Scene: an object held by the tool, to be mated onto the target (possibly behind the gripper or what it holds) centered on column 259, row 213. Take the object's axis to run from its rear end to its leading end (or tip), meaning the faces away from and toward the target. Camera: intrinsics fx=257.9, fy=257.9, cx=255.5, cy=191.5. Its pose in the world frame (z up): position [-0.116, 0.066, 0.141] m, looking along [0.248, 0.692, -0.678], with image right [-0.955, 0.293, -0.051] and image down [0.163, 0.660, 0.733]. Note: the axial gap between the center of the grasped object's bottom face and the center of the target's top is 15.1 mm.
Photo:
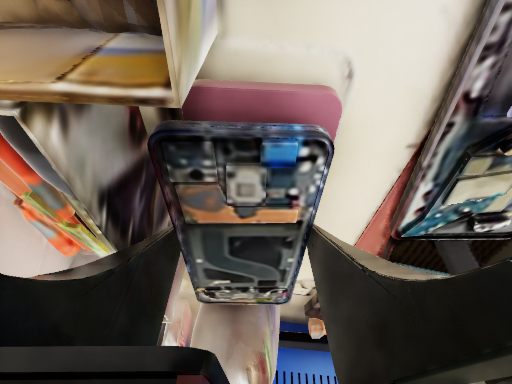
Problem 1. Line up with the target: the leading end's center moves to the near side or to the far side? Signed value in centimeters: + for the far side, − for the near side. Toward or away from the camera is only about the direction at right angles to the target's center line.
-0.8
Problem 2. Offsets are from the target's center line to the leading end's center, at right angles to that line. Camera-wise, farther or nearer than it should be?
Farther
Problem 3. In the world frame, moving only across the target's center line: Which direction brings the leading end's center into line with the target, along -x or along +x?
-x
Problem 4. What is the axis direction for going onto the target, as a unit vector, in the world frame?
[0.00, 0.00, -1.00]
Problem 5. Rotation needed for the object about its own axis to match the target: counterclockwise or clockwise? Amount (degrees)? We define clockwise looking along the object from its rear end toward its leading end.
0.5 degrees counterclockwise
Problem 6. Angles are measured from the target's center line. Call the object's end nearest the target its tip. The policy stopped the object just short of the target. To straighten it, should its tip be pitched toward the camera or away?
Its tip should be pitched toward the camera.
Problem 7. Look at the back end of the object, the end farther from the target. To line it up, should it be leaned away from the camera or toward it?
Away
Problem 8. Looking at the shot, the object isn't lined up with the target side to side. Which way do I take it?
Right
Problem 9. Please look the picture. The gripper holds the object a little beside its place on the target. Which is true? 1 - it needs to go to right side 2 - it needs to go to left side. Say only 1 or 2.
1
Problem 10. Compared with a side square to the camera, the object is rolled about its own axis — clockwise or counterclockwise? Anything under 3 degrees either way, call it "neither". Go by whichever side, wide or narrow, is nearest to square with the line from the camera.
neither
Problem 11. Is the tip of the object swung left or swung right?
It's swung left.
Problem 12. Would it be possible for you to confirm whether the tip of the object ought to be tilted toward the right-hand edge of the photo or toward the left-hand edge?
It ought to be tilted toward the right-hand edge.
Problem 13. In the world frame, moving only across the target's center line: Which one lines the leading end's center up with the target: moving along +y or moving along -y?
-y
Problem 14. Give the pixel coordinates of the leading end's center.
(243, 239)
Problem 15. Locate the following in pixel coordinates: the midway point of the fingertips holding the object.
(243, 221)
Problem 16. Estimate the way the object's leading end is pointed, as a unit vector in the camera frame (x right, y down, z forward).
[-0.02, -0.70, 0.71]
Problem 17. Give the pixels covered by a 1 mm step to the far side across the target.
1.0
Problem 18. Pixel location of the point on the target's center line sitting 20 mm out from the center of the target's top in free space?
(258, 240)
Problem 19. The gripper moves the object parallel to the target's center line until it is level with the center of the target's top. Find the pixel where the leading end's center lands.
(245, 219)
